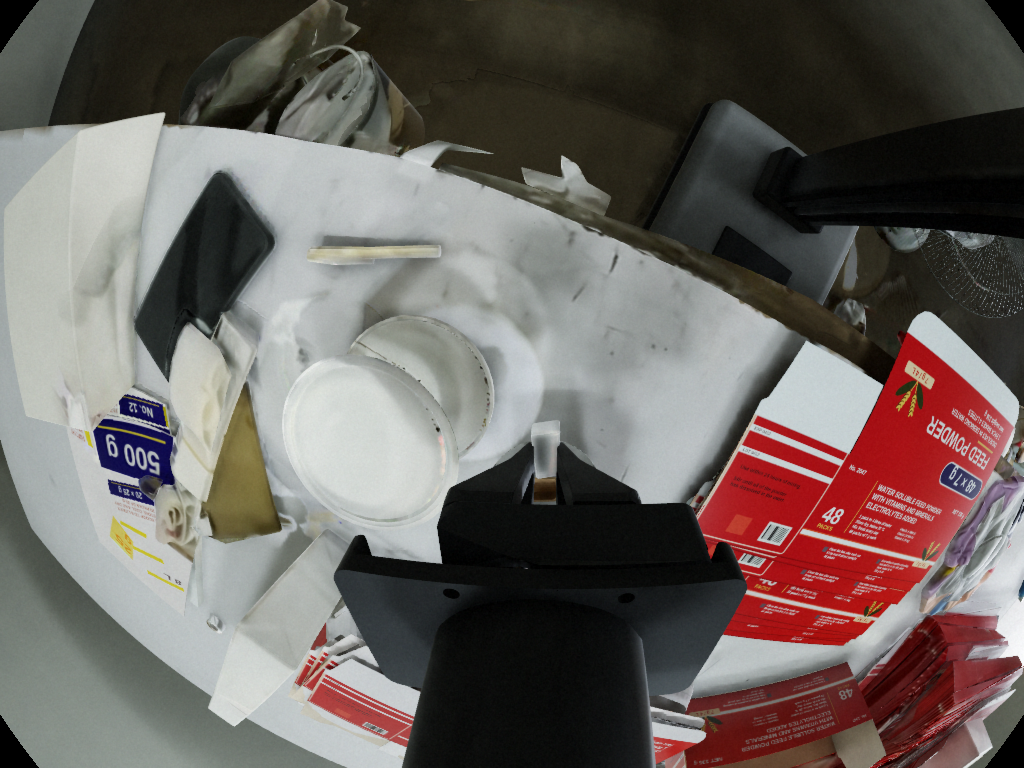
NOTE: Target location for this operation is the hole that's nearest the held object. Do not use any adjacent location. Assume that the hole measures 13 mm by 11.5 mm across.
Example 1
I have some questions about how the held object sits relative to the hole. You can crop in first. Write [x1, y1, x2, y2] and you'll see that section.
[490, 400, 610, 520]
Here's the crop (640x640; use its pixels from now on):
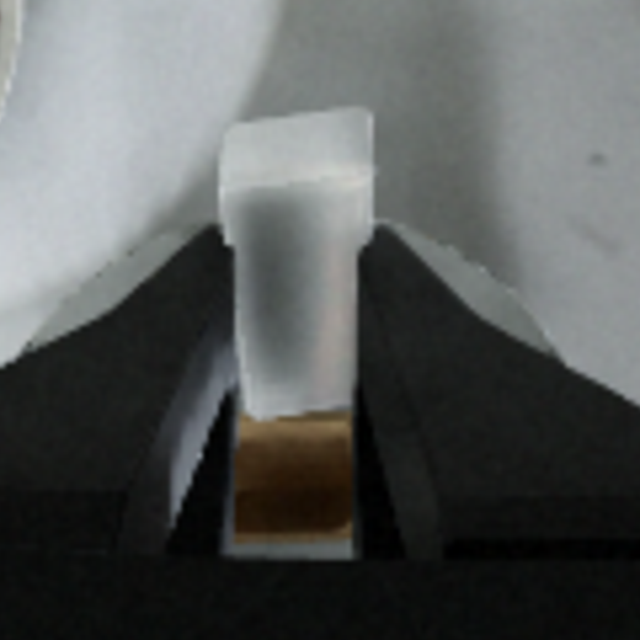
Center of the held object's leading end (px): (299, 387)
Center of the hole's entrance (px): (283, 477)
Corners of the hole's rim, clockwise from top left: (217, 422), (353, 421), (352, 532), (212, 533)
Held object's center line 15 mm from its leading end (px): (295, 255)
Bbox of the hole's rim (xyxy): [212, 421, 353, 533]
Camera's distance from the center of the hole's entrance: 21.3 cm
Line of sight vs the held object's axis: 47 deg
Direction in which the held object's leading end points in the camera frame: [0.07, 0.86, 0.51]
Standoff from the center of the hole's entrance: 18.5 mm
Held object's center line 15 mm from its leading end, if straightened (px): (289, 309)
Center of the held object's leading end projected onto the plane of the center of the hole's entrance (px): (308, 470)
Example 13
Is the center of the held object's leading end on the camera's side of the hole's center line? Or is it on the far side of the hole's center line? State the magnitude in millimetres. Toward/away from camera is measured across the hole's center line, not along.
0.4 mm to the far side
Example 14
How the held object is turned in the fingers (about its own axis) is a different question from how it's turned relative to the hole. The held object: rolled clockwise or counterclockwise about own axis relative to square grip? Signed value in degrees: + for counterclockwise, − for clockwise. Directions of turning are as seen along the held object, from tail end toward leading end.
1
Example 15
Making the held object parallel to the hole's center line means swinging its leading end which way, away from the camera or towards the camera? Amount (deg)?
21 deg away
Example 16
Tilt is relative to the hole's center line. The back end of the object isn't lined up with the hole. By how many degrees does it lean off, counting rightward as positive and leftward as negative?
+4°
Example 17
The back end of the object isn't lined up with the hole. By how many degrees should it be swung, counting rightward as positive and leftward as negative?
-4°
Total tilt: 22 deg
